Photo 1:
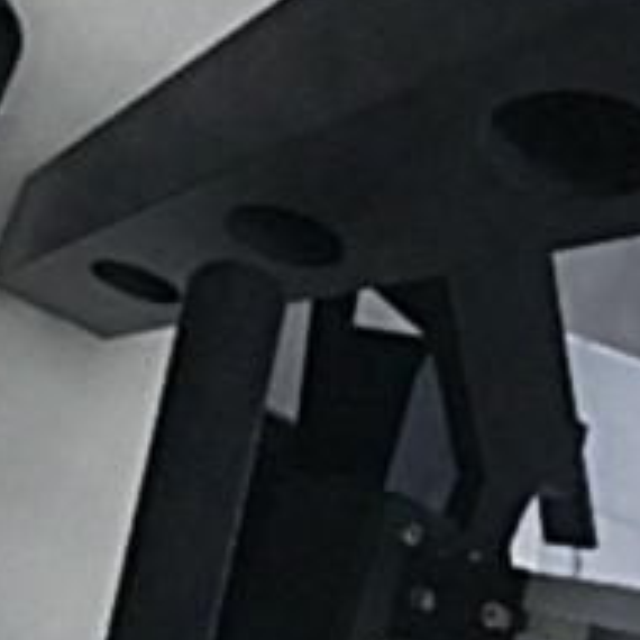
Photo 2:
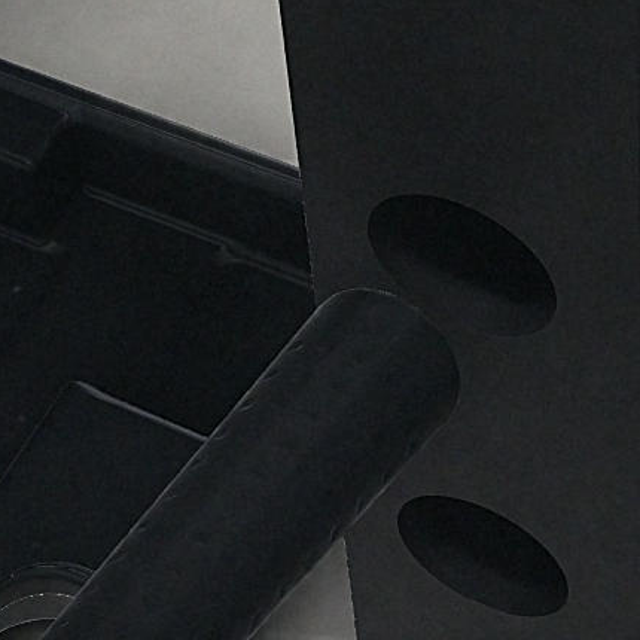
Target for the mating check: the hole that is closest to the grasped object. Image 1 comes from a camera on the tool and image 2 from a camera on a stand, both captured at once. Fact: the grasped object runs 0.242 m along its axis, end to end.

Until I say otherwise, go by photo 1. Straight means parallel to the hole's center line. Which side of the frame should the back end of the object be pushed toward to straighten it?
Left
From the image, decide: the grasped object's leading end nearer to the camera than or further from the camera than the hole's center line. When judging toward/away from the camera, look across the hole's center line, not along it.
Further
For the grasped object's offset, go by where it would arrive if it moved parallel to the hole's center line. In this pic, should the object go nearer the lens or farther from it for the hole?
Nearer
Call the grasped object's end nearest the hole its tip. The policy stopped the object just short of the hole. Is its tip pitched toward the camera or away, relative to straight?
Its tip is pitched away from the camera.
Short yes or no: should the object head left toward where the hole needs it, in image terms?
No
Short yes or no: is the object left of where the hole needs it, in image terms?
Yes
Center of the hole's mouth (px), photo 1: (284, 238)
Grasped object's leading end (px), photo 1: (238, 286)
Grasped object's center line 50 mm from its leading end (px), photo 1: (190, 499)
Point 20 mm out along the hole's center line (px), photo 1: (257, 320)
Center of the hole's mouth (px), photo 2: (461, 266)
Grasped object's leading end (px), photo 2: (392, 353)
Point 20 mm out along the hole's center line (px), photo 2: (394, 380)
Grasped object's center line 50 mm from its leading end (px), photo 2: (193, 579)
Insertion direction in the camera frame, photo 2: [0.46, -0.73, 0.51]
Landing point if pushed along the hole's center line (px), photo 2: (435, 279)
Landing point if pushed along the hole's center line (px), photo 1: (256, 233)
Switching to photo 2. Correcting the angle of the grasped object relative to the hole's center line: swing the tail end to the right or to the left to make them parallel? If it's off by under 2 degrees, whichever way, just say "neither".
Right
